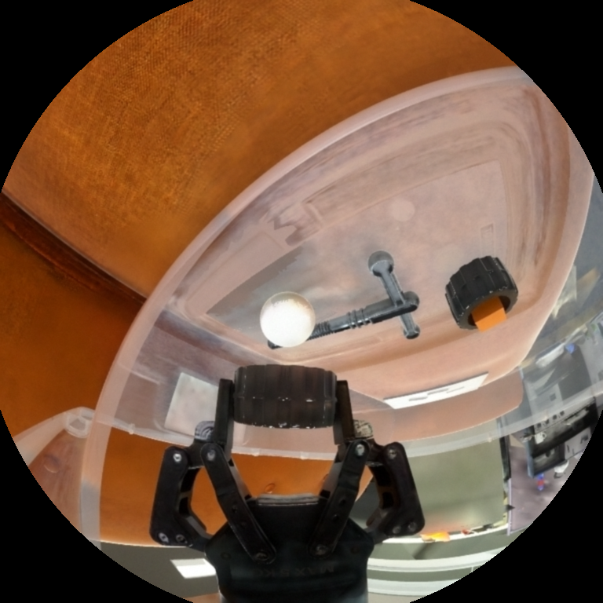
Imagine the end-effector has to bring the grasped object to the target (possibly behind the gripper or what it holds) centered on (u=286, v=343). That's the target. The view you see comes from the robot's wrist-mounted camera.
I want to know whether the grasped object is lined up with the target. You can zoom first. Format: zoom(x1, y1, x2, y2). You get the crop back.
zoom(230, 310, 370, 450)
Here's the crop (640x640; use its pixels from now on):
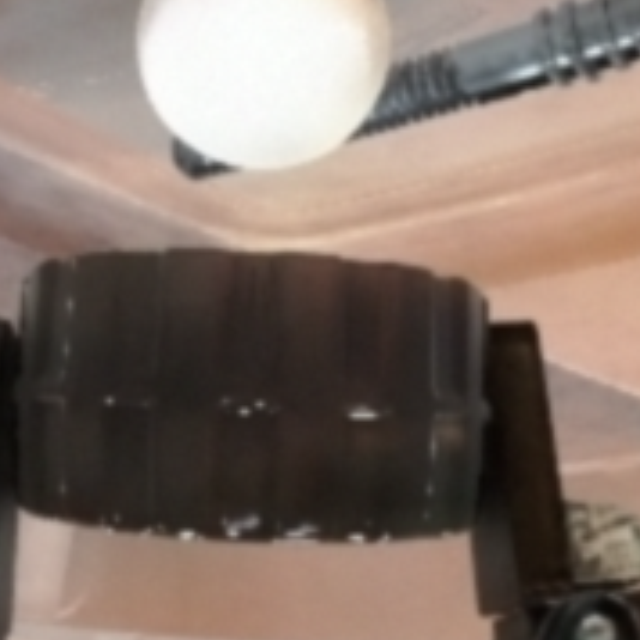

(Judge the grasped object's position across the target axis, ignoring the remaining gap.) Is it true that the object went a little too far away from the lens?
Yes

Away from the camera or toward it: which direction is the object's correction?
Toward the camera.

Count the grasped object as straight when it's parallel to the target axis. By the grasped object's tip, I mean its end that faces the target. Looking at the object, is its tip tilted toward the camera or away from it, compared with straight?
toward

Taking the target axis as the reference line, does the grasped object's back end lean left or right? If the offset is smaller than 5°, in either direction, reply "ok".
ok
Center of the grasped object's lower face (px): (255, 294)
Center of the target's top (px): (259, 153)
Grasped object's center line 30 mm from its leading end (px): (247, 518)
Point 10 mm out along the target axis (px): (257, 221)
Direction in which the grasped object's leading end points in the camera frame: [0.02, -0.87, 0.49]
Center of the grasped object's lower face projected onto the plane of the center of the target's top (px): (259, 173)
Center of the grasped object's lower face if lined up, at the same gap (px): (255, 279)
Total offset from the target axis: 6 mm
